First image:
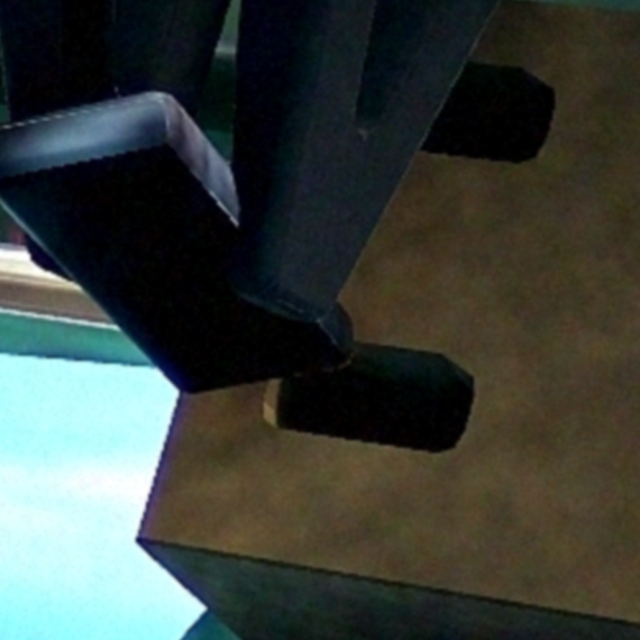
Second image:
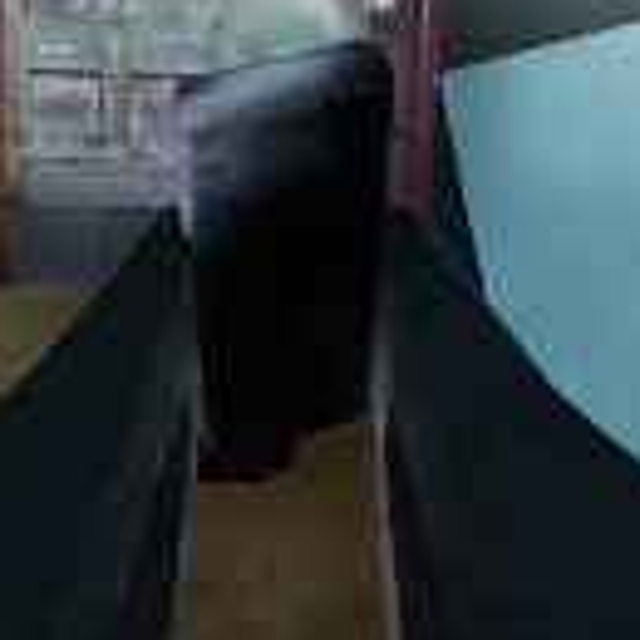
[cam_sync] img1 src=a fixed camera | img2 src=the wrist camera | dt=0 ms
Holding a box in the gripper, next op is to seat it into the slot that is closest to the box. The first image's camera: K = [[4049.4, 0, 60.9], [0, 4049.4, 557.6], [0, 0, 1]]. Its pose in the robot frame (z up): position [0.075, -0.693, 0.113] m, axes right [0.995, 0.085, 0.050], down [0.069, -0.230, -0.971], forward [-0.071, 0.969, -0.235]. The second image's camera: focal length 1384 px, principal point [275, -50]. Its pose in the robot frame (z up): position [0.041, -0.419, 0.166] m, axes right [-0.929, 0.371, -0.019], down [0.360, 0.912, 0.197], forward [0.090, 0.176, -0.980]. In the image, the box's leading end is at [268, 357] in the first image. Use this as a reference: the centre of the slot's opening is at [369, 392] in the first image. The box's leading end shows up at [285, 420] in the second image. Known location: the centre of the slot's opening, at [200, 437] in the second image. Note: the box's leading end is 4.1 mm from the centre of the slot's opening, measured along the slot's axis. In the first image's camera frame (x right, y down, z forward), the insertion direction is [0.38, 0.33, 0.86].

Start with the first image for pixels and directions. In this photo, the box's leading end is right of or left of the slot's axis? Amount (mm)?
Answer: Left, 7.5 mm

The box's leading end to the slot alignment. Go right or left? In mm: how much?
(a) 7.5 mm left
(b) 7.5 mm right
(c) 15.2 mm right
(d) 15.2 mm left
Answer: b

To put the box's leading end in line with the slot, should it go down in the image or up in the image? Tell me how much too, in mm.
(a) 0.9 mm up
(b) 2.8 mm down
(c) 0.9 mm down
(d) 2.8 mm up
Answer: b

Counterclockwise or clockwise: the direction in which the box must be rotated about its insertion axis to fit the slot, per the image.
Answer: clockwise

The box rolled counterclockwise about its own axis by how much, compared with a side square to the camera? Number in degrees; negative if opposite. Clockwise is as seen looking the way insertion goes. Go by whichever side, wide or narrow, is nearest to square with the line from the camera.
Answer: -35

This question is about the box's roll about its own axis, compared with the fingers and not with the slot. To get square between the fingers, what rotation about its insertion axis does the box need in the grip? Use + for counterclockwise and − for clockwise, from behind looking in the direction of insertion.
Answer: -19°

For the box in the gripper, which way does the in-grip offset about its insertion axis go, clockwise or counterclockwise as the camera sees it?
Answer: counterclockwise

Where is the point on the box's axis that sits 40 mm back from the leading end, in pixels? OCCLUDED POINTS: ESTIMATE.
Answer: [98, 165]

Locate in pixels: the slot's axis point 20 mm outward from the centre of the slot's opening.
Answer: [291, 301]

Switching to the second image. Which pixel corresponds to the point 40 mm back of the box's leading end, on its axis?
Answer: [284, 131]

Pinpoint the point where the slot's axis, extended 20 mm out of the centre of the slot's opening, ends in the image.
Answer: [193, 315]

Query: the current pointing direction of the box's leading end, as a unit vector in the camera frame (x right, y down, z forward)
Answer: [0.01, 0.75, 0.66]

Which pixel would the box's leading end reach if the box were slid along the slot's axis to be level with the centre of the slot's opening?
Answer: [285, 443]

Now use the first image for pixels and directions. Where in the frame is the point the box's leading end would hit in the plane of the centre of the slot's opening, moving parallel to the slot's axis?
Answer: [284, 375]
